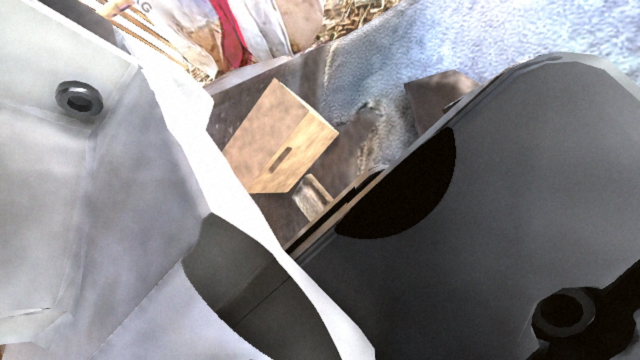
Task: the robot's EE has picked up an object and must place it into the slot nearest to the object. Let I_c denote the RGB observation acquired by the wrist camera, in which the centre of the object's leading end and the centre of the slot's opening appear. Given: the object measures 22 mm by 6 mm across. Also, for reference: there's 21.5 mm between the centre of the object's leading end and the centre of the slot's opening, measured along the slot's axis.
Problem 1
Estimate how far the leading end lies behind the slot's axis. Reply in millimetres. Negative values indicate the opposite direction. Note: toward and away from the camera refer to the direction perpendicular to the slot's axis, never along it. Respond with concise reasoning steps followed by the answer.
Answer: Leading end at (300, 186), slot at (278, 161)
Gap along the axis ≈ 21.5 mm
Pushed straight in, it lands at (280, 162)
Its miss has a component of 2.0 px away from the viewer
Scale that way ≈ 0.78 px/mm
Offset = 2.0 / 0.78 = 2.6 mm
So: 2.6

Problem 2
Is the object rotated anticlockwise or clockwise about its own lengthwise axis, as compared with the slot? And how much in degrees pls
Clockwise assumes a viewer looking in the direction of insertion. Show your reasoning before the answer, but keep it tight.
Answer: Across its leading end, its midline runs from (294, 197) to (308, 173)
Matched to the slot, that would run from (289, 198) to (312, 173)
So it's rolled about 23° anticlockwise
So: anticlockwise, 23°

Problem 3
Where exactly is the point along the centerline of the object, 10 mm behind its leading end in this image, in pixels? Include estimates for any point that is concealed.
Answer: (310, 198)

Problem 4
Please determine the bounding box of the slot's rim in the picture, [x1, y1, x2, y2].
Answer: [266, 146, 292, 174]

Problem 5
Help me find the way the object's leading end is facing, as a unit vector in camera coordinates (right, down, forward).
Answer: [-0.62, -0.71, 0.32]

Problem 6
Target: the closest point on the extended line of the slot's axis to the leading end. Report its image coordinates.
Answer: (299, 185)

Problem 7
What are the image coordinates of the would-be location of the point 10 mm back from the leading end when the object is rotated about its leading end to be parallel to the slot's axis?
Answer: (311, 198)
